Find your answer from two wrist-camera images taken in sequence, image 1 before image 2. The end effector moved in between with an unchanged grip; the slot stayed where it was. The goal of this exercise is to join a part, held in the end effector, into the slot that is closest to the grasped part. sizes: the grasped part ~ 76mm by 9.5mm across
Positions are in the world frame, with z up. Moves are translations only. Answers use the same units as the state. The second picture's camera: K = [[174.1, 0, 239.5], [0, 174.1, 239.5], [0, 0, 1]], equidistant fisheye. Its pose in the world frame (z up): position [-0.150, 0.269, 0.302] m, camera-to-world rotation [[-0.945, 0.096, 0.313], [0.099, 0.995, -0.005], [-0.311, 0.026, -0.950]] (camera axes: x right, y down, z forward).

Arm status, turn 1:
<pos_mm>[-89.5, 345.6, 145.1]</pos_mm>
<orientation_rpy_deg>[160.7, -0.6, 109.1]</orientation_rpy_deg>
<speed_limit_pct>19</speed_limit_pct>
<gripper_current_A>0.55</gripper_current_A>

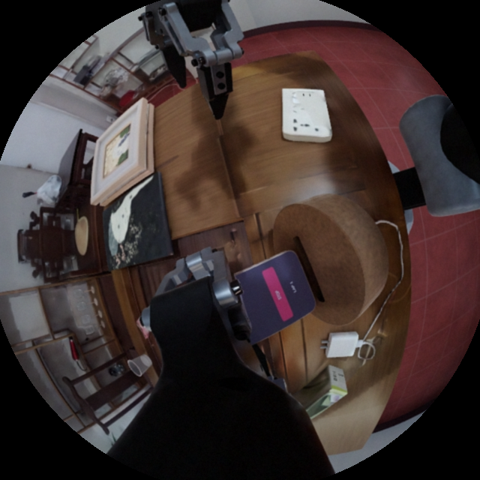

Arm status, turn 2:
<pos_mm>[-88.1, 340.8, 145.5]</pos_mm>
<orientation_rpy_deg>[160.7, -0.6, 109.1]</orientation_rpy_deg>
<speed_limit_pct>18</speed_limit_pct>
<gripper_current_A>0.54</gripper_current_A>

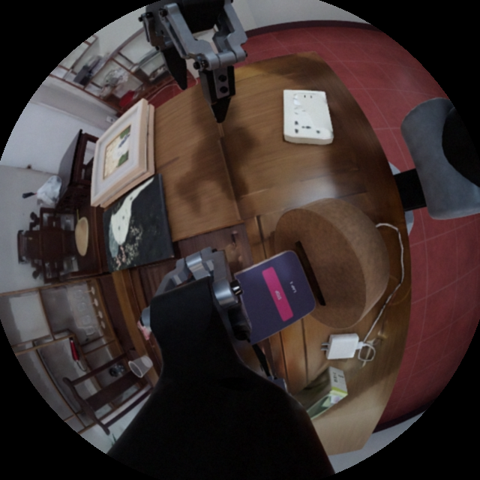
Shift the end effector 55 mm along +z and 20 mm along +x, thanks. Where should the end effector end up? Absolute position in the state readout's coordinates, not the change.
[-68.1, 340.8, 200.5]

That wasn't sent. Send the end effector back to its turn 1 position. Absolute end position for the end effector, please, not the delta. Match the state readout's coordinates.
[-89.5, 345.6, 145.1]

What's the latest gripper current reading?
0.54 A
